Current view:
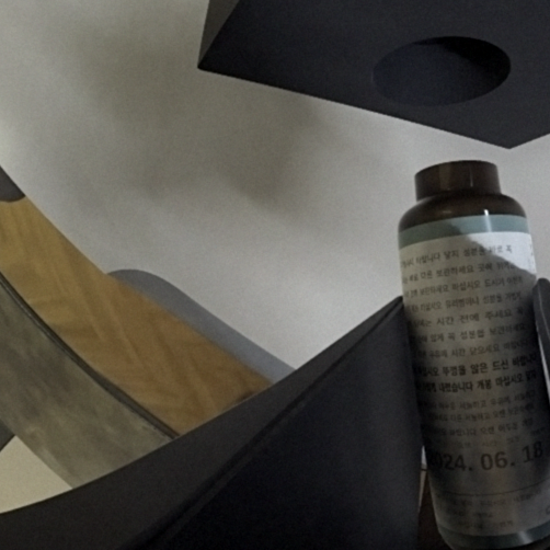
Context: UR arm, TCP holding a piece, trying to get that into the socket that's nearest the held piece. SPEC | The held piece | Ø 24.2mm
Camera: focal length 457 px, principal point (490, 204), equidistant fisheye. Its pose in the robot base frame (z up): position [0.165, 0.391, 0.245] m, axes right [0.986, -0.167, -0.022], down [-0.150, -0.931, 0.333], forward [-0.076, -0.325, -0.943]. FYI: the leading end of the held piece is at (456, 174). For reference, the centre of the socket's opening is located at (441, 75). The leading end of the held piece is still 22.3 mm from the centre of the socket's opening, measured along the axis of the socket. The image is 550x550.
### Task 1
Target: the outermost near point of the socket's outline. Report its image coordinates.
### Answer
(437, 37)
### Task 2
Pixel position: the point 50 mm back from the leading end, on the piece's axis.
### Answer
(490, 442)
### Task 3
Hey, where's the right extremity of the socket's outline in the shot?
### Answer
(510, 68)
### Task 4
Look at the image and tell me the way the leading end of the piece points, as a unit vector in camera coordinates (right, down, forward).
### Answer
[-0.13, -0.97, 0.22]
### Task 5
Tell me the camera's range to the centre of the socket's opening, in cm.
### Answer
9.6 cm
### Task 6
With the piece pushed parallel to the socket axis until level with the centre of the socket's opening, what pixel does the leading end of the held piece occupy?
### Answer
(444, 71)
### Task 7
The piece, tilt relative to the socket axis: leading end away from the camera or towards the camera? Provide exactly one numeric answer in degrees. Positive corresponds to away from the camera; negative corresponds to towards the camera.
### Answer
1
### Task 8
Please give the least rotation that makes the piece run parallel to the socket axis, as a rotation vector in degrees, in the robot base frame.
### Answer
[1, 0, 0]
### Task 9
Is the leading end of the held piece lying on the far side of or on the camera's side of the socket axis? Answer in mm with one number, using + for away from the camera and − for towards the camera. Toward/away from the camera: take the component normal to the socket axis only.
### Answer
-1.8
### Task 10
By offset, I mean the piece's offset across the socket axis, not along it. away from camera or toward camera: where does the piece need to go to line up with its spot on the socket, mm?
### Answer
away from camera, 1.8 mm
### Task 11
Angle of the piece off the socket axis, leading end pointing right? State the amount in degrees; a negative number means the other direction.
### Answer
0
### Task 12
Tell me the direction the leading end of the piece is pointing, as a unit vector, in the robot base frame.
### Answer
[0.00, 0.85, -0.53]
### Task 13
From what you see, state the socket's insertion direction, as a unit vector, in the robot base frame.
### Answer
[0.00, 0.85, -0.52]
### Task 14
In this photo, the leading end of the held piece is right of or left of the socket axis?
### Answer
right
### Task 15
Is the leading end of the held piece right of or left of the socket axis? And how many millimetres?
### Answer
right, 0.7 mm
